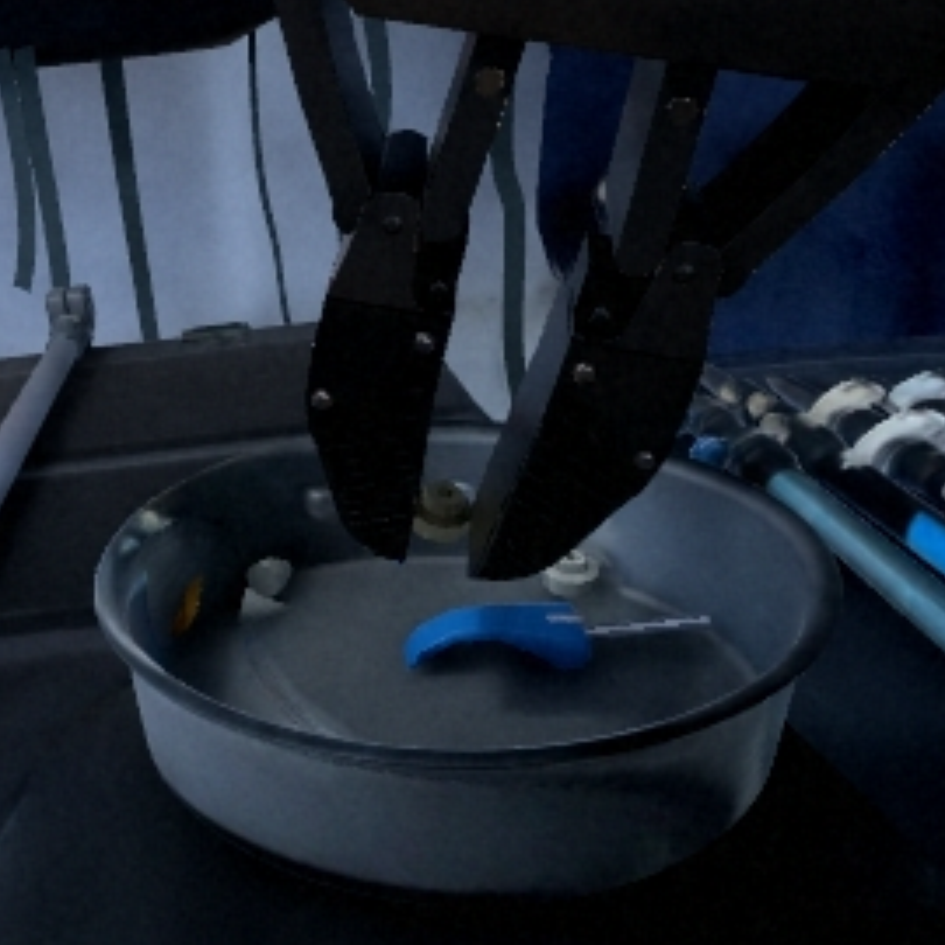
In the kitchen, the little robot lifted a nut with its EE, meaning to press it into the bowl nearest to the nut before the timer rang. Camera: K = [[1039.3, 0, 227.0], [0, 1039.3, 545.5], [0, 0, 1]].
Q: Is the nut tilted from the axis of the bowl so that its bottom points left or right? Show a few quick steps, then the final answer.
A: Bottom at [436, 522]
10 mm back along its center line: [446, 489]
If it were straight, that would be at [436, 482]
The difference has a component of 9.8 px right
At about 4.59 px/mm, that's 9.8 / 4.59 = 2.1 mm
Its top leans asin(2.1 / 10) = 12° that way, so its bottom points left
=> Left
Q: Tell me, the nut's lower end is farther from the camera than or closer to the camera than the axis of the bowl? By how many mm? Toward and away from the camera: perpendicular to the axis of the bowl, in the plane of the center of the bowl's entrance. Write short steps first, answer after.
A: Bottom at [436, 522], bowl at [440, 543]
Gap along the axis ≈ 5.1 mm
Pushed straight in, it lands at [436, 541]
Its miss has a component of 2.2 px farther from the camera
Scale that way ≈ 2.04 px/mm
Offset = 2.2 / 2.04 = 1.1 mm
=> 1.1 mm farther
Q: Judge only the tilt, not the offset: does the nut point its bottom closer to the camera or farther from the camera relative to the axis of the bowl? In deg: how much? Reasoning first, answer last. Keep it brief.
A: If it were straight, the nut would be seen about 63° from end-on
It's seen about 49° from end-on
Its top leans 63 - 49 = 14° closer to the camera, so its bottom points farther from the camera
=> 14 degrees farther
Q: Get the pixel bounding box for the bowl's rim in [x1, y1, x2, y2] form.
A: [116, 423, 811, 749]
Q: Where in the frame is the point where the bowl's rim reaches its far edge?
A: [440, 422]
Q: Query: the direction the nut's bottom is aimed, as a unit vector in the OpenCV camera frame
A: [-0.08, 0.71, 0.70]
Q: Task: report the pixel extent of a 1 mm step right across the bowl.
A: 4.5
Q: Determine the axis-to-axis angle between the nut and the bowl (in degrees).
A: 19
